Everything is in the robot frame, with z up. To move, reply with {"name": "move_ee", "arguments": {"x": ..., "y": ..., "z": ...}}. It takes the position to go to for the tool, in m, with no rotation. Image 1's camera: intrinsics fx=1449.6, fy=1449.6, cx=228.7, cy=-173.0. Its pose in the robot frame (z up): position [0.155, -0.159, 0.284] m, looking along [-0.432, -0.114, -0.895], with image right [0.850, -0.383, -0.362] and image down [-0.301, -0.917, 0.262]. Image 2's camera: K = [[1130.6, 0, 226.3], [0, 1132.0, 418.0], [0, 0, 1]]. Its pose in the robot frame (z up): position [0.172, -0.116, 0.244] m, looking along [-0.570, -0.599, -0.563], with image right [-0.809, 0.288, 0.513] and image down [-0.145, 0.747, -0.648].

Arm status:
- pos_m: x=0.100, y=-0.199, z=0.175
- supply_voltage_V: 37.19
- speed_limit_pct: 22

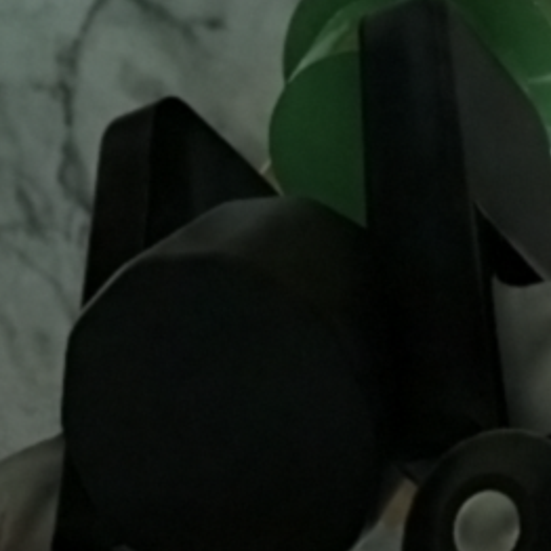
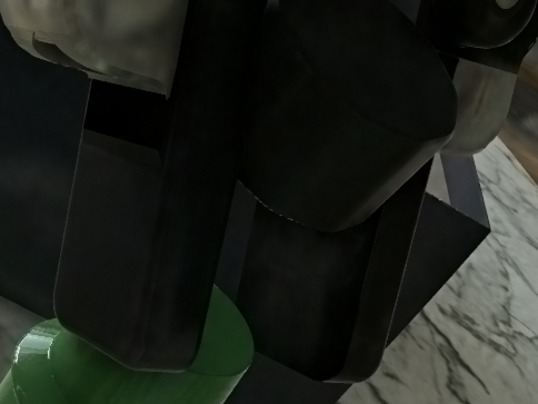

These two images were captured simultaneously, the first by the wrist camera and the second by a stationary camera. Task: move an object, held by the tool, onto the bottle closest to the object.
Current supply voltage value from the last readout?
37.19 V

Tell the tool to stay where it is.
{"name": "move_ee", "arguments": {"x": 0.100, "y": -0.199, "z": 0.175}}

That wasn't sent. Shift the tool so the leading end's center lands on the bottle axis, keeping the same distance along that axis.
{"name": "move_ee", "arguments": {"x": 0.101, "y": -0.196, "z": 0.175}}
